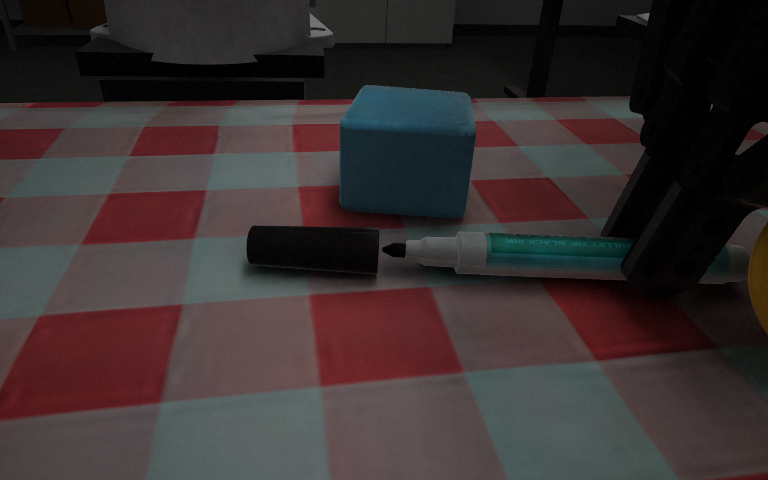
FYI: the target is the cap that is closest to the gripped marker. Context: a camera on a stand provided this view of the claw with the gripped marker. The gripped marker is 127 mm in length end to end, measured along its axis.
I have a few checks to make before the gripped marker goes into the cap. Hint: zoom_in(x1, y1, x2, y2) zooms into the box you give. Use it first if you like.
zoom_in(360, 200, 460, 300)
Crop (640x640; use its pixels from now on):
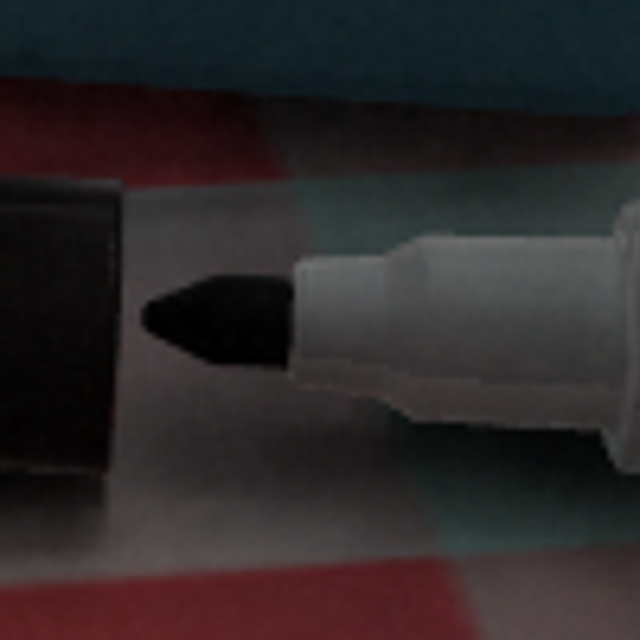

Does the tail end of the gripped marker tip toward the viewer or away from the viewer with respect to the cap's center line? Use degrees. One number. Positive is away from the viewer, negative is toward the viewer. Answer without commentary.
1

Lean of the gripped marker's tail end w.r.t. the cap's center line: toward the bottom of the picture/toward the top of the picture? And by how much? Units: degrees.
1° up

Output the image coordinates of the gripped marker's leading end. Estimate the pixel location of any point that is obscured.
[142, 316]

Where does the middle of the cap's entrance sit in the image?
[118, 326]

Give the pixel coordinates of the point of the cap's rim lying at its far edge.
[119, 326]

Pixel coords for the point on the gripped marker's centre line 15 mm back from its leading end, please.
[414, 327]

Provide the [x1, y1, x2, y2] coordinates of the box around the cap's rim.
[113, 226, 123, 427]

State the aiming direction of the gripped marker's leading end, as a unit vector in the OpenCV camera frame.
[-1.00, -0.04, -0.01]

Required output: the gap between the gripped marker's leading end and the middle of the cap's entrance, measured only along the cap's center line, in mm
1

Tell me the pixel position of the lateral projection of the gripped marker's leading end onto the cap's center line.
[142, 327]

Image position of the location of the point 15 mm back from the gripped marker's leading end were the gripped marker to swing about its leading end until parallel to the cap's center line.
[414, 330]
